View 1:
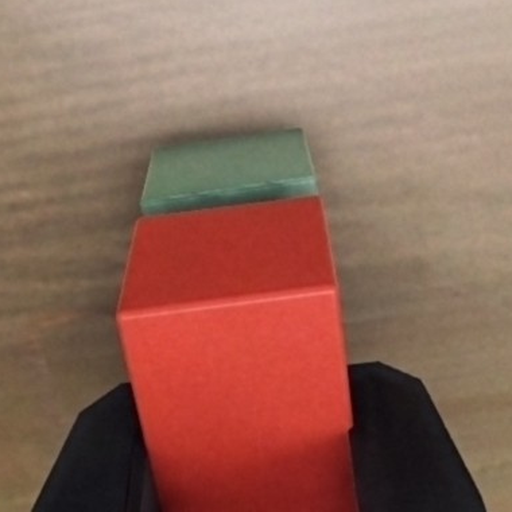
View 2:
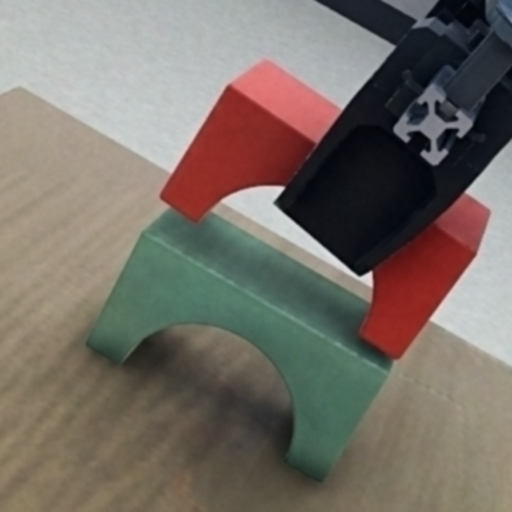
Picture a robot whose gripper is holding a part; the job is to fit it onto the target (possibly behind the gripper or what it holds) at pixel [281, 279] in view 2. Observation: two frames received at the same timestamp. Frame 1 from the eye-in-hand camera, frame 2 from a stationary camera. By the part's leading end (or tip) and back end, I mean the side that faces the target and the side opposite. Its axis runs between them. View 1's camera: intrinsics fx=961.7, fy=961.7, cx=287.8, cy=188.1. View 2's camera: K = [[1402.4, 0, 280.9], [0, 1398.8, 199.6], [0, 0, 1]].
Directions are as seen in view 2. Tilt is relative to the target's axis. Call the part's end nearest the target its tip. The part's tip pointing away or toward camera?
away

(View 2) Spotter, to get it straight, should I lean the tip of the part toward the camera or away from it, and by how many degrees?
Toward the camera, 2°

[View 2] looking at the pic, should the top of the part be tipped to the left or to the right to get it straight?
left
